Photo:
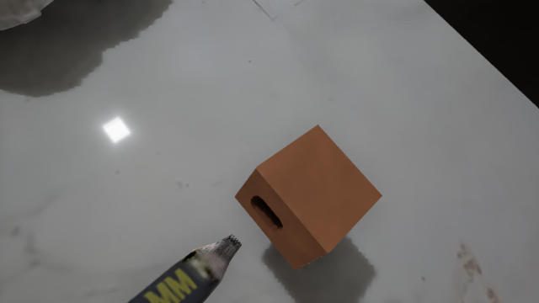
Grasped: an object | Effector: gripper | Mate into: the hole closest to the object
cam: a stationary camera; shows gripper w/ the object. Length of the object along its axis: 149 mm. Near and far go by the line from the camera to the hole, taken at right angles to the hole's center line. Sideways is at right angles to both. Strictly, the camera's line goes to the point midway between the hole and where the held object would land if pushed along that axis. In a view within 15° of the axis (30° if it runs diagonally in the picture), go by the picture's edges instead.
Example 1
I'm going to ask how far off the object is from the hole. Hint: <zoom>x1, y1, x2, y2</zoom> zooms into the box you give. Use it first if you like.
<zoom>160, 123, 340, 303</zoom>
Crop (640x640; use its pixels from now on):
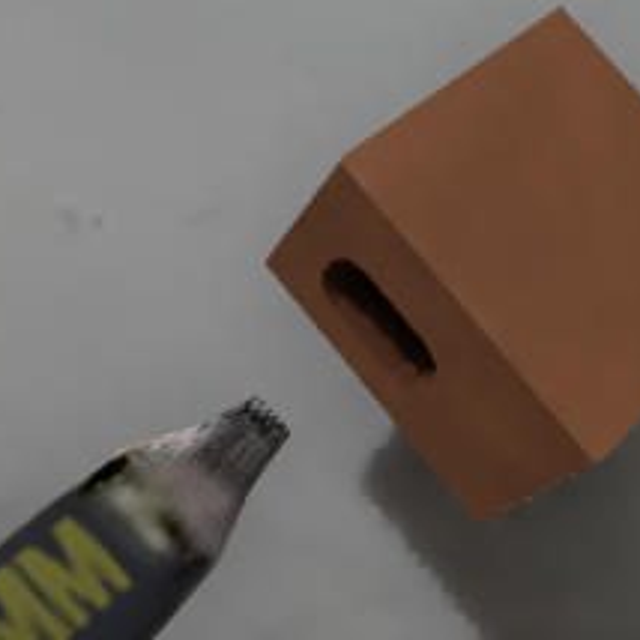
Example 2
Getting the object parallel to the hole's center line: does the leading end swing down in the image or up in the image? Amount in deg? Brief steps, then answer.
Leading end at x=273, y=415
20 mm back along its center line: x=91, y=572
If it were straight, that would be at x=89, y=566
The difference has a component of 6.0 px down in the image
At about 12.79 px/mm, that's 6.0 / 12.79 = 0.5 mm
Its tail end leans asin(0.5 / 20) = 1° that way, so its leading end points up in the image
So: Down, 1°
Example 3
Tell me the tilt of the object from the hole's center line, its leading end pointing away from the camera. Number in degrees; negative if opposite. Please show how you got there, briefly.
If it were straight, the object would be seen about 66° from end-on
It's seen about 68° from end-on
Its tail end leans 68 - 66 = 2° away from the camera, so its leading end points towards the camera
So: -2
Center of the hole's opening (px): x=377, y=324
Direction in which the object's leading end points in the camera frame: [0.67, -0.49, 0.56]
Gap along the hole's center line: 14.0 mm
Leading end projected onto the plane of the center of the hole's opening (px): x=380, y=326
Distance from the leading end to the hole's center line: 0.4 mm
